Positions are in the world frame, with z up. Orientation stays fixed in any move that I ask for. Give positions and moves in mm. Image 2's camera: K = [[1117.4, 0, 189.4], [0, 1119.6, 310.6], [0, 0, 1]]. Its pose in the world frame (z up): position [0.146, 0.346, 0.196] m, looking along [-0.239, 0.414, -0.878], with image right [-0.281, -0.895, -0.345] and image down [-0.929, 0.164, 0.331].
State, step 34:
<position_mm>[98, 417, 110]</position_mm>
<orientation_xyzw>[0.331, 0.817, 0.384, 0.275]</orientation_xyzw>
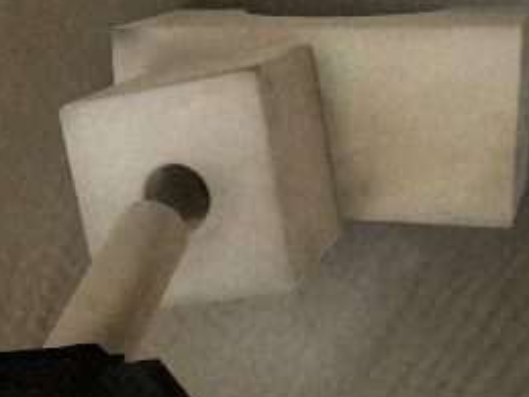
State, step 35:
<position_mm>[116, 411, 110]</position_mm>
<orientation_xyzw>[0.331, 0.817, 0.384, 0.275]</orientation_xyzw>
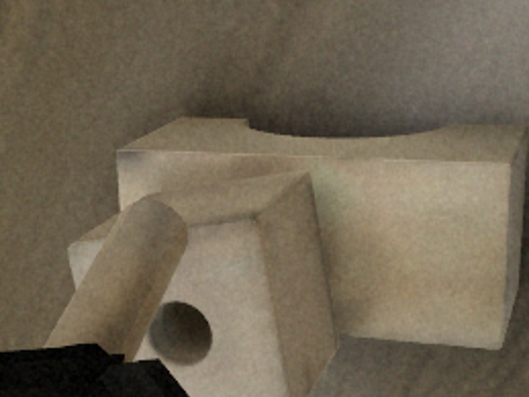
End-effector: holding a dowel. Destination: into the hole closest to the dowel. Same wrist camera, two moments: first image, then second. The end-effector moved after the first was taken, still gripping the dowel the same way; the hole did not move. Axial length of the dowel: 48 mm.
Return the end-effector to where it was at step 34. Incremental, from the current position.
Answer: [-18, 6, 0]
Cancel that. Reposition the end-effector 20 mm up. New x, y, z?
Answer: [116, 411, 130]
